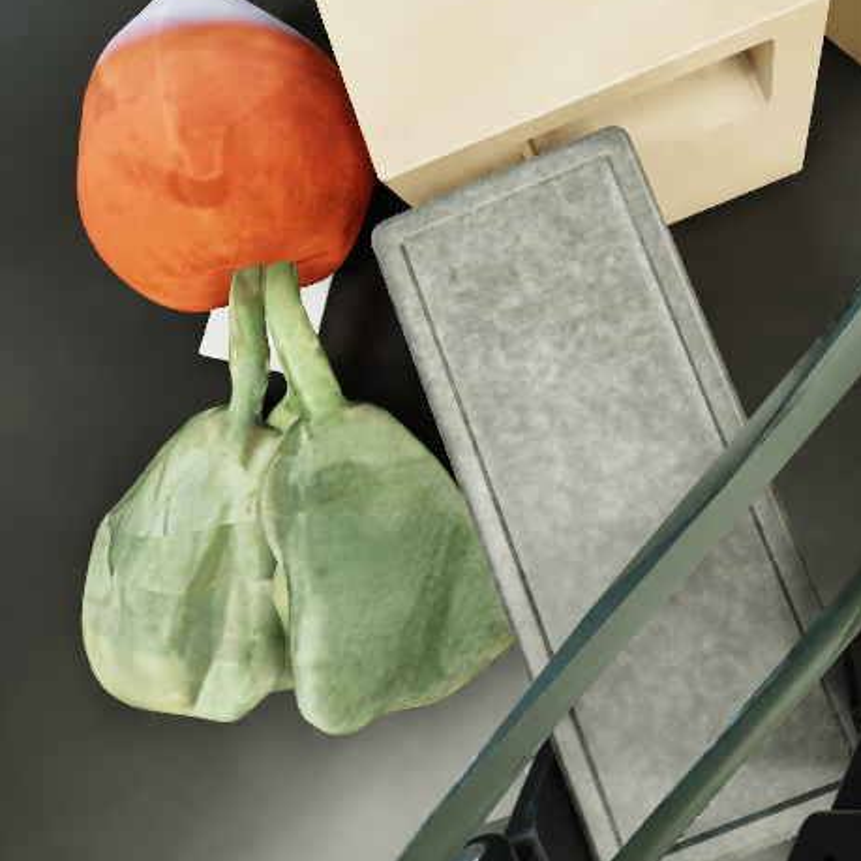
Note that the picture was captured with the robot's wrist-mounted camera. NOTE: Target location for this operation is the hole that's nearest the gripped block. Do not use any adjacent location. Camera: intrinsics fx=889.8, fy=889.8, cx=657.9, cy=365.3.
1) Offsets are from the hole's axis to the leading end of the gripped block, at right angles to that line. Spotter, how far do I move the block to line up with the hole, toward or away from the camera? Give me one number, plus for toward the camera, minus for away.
-9.1 mm

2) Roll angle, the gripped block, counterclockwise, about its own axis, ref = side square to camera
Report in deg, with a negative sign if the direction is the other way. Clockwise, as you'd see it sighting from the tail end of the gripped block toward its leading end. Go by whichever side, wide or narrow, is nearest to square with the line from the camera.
7

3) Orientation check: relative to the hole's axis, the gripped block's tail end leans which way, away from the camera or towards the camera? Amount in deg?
away, 2 degrees

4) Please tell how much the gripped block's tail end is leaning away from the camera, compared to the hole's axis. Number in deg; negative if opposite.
2

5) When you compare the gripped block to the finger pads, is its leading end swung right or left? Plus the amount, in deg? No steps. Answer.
left, 1 degree

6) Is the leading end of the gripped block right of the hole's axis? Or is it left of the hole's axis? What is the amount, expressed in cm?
left, 3.32 cm

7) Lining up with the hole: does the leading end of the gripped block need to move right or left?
right

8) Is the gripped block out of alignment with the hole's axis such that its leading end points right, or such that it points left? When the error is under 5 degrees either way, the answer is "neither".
neither
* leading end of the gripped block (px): (511, 195)
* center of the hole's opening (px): (653, 123)
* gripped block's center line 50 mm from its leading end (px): (600, 422)
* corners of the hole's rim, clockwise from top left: (516, 144), (775, 36), (771, 104), (550, 196)
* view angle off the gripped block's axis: 68 degrees
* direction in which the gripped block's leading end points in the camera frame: [-0.37, -0.92, 0.14]
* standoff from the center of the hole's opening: 0.71 cm
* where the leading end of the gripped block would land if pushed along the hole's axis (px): (499, 164)
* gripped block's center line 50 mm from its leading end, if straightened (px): (597, 422)
